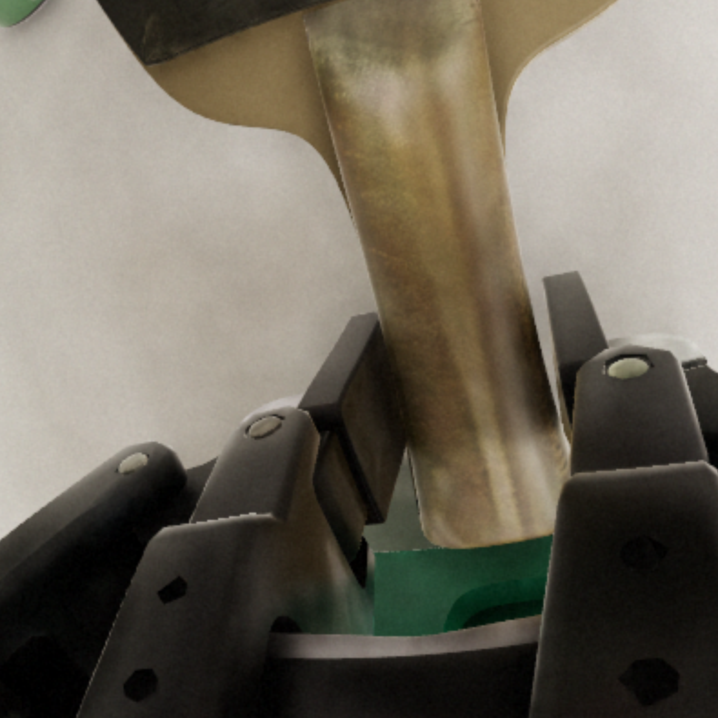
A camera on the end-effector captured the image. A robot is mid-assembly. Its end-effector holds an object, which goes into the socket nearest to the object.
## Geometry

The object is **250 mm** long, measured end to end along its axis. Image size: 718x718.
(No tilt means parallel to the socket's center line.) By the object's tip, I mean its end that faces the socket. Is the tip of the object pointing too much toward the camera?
Yes

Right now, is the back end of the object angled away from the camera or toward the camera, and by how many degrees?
Away from the camera, 19 degrees

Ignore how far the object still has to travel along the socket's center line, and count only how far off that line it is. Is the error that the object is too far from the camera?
Yes

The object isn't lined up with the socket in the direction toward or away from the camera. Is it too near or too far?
Too far

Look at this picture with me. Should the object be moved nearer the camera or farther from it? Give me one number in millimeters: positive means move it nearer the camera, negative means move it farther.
+20.0 mm
